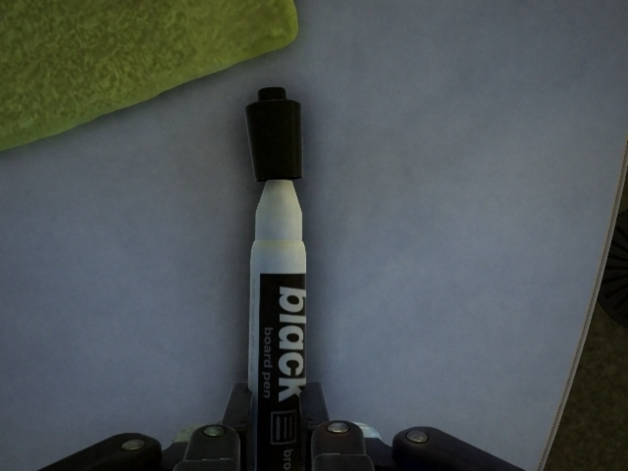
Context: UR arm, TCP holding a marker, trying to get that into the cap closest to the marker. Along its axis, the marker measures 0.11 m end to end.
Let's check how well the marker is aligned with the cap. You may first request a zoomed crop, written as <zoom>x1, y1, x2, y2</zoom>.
<zoom>180, 160, 370, 350</zoom>
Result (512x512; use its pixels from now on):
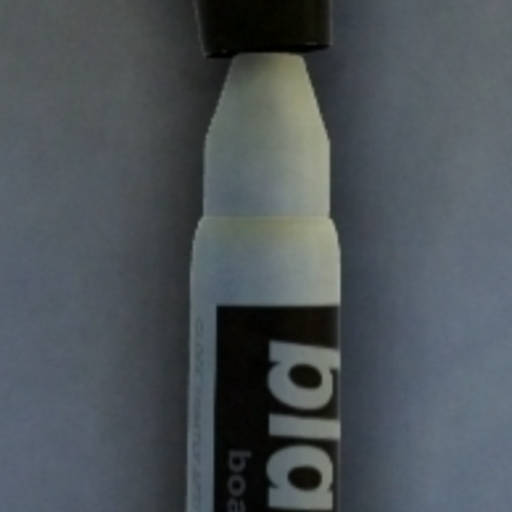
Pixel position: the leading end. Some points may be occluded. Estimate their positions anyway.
[268, 57]
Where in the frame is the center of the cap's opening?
[267, 49]
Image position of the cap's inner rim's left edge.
[204, 54]
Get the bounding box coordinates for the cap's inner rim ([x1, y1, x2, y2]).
[205, 42, 329, 56]
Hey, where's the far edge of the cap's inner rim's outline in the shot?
[267, 54]
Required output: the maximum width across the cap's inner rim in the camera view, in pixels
125
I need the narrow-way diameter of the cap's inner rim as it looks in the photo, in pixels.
10
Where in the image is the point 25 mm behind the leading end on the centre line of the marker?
[265, 272]
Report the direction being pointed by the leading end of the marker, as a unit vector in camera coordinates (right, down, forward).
[0.01, -1.00, 0.04]
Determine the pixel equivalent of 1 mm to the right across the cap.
8.5
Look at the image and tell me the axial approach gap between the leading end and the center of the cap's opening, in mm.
1
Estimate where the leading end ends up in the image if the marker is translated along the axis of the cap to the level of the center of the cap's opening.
[267, 48]
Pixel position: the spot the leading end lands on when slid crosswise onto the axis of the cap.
[268, 58]
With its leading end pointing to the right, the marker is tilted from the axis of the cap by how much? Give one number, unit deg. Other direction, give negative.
5.4
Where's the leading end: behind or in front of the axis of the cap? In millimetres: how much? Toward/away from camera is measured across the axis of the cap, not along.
Hard to tell from this view: somewhere between 11 mm in front and 5 mm behind. I'd look again from closer, or from another side.
